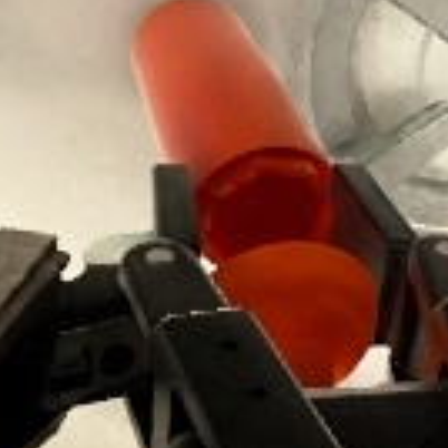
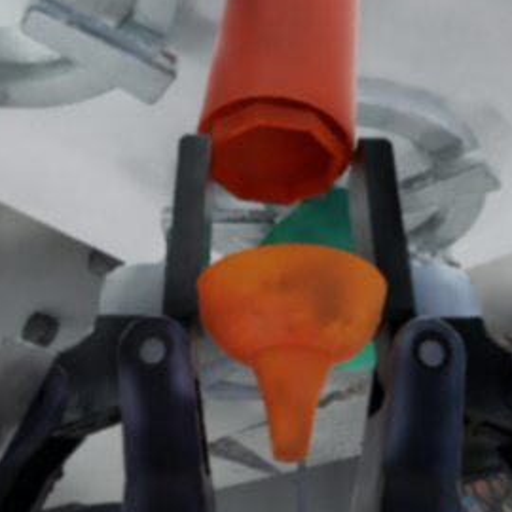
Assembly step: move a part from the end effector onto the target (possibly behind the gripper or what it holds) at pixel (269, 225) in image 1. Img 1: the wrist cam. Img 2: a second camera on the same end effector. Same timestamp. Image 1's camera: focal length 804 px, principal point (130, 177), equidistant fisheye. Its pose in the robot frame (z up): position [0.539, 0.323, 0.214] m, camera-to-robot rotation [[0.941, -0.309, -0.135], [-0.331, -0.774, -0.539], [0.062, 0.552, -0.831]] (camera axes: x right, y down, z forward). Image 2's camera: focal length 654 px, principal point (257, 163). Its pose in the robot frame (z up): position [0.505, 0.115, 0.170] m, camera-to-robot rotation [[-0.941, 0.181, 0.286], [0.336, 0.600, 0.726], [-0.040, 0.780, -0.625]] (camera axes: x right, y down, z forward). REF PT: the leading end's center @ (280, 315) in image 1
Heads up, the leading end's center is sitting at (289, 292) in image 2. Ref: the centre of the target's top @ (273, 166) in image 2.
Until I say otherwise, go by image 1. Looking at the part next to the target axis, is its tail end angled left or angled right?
Left
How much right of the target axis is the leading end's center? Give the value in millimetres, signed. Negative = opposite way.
-3
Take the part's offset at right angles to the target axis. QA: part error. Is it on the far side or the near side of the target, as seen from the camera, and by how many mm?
Near side, 3 mm
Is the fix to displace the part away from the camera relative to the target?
Yes
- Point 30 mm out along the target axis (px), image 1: (301, 325)
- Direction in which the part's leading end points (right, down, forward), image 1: [-0.01, -0.56, 0.83]
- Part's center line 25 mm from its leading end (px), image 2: (296, 431)
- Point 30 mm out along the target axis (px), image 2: (269, 294)
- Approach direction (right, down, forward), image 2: [0.04, -0.78, 0.63]
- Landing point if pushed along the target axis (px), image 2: (291, 171)
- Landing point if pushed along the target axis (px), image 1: (252, 220)
